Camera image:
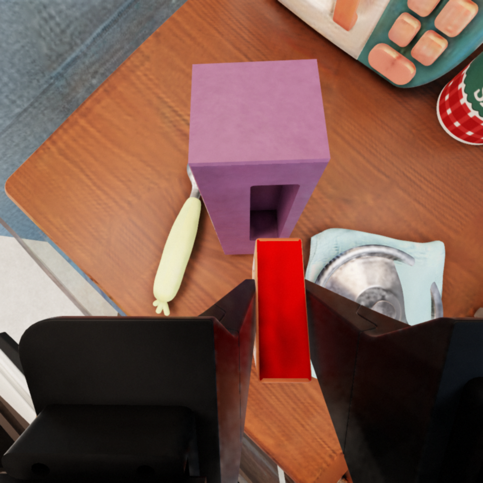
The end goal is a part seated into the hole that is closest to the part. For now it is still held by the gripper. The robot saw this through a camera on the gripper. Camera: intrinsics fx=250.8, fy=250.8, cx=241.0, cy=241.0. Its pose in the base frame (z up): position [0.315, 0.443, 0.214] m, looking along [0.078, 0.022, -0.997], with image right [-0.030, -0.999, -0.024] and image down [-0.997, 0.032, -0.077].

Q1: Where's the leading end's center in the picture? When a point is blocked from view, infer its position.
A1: x=270, y=258
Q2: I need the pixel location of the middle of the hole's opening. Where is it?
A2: x=268, y=220
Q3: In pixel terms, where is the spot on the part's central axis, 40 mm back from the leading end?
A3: x=273, y=342
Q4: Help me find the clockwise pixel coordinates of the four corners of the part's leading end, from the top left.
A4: x=255, y=237, x=302, y=236, x=278, y=270, x=251, y=270
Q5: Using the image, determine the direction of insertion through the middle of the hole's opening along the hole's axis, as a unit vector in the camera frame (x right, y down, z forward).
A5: [-0.02, -0.96, 0.28]
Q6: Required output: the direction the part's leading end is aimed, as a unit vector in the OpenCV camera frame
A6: [0.00, -0.96, 0.29]
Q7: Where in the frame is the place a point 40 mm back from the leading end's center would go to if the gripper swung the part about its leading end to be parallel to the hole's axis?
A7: x=274, y=342
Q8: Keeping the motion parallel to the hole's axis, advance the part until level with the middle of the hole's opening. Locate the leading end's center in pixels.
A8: x=268, y=223
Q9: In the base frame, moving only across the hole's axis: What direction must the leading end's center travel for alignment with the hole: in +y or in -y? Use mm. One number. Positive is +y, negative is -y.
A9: 0
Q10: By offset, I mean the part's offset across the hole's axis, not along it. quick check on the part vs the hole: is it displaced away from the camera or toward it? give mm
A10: away from the camera, 5 mm
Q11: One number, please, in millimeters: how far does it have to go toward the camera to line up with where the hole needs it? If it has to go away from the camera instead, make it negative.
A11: +5 mm
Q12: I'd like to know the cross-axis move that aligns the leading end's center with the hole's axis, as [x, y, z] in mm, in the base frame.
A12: [0.9, 0.4, 4.4]
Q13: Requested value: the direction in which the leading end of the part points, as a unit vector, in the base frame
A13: [0.98, -0.02, -0.21]
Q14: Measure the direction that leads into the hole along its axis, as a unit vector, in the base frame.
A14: [0.98, 0.00, -0.20]
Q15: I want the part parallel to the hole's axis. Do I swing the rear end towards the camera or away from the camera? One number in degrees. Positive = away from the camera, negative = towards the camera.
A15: 1
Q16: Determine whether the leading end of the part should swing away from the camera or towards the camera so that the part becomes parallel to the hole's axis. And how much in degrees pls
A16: Towards, 1 degree
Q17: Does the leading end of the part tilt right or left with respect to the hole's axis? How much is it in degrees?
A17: Right, 1 degree
